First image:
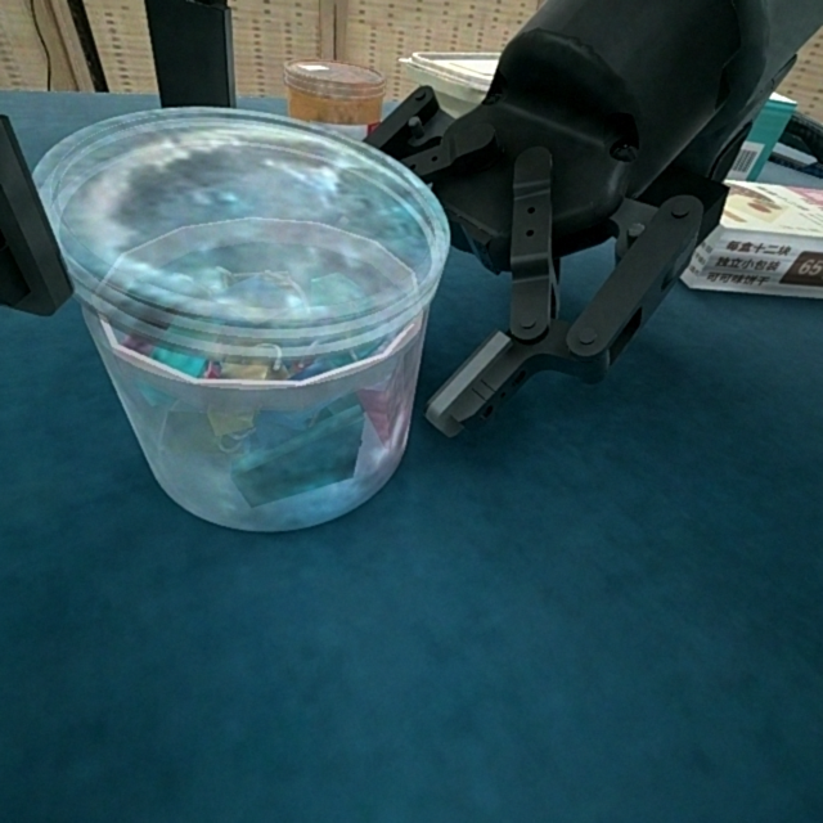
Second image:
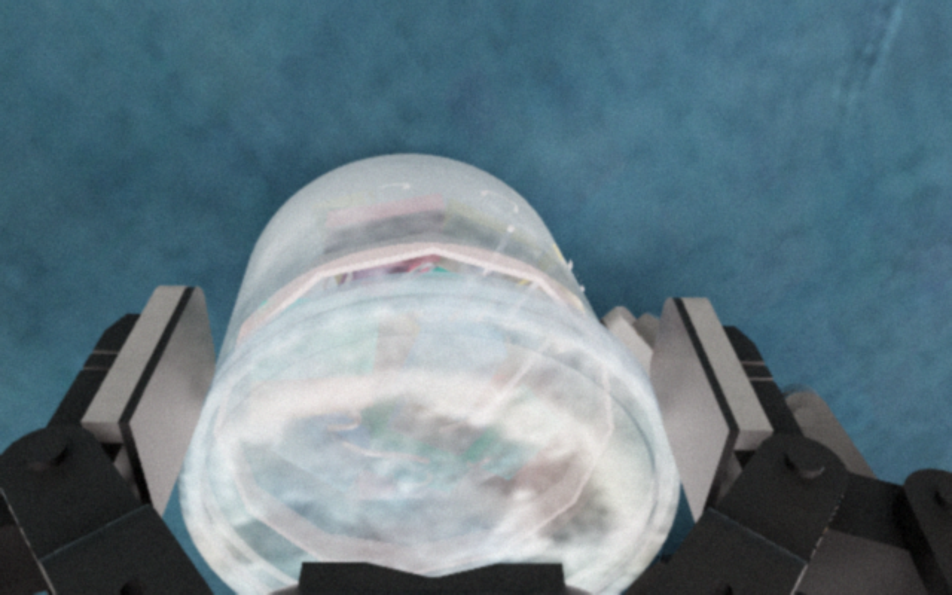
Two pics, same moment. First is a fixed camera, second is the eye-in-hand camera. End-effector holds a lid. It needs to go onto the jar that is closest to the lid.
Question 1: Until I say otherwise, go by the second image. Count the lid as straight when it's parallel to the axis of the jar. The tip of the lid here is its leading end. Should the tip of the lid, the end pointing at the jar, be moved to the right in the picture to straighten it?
No
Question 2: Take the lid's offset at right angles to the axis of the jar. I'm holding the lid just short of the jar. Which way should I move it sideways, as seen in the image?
Left.
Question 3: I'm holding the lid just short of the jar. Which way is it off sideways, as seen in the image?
Right.
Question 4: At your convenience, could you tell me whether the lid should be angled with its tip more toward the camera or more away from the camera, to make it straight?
Away
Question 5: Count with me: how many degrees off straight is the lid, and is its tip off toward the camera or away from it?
5.8 degrees, toward the camera.
